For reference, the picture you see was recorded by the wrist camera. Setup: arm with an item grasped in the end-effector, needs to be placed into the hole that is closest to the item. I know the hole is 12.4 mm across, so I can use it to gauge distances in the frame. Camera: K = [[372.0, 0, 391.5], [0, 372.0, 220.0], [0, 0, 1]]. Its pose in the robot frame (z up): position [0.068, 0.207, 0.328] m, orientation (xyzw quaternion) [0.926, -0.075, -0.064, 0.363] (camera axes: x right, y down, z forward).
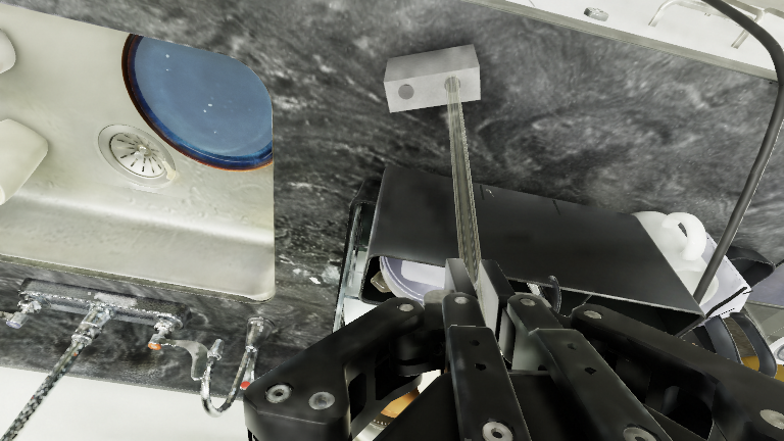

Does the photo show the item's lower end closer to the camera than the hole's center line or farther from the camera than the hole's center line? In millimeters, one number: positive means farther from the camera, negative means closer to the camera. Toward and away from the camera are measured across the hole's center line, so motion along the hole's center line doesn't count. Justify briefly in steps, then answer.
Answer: Leading end at (451, 79), hole at (452, 84)
Gap along the axis ≈ 2.0 mm
Pushed straight in, it lands at (451, 78)
Its miss has a component of 6.1 px closer to the camera
Scale that way ≈ 1.29 px/mm
Offset = 6.1 / 1.29 = 4.7 mm
So: -4.7
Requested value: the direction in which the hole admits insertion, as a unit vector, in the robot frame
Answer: [0.00, 0.00, -1.00]
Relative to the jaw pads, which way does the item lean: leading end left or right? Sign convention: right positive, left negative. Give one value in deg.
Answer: 1
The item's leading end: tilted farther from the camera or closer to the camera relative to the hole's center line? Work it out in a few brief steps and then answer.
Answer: Leading end at (451, 79)
50 mm back along its center line: (455, 117)
If it were straight, that would be at (455, 111)
The difference has a component of 6.0 px farther from the camera
At about 1.4 px/mm, that's 6.0 / 1.4 = 4.3 mm
Its rear end leans asin(4.3 / 50) = 5° that way, so its leading end points closer to the camera
So: closer
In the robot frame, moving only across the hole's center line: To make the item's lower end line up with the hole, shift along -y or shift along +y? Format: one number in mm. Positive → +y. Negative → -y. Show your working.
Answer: Move right ≈ 0.0 mm, along [1.00, 0.05, 0.00]
Move farther from the camera ≈ 4.7 mm, along [0.05, -1.00, 0.00]
y: 0.0 × 0.05 + 4.7 × -1.0 = -4.7 mm
So: -4.7
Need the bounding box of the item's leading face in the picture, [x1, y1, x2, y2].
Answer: [445, 73, 458, 85]
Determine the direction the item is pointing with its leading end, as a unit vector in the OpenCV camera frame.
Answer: [0.06, -0.74, 0.67]
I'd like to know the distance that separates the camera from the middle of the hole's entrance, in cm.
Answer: 30.4 cm
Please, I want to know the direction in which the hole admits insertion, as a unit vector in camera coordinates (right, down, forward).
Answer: [0.06, -0.68, 0.73]
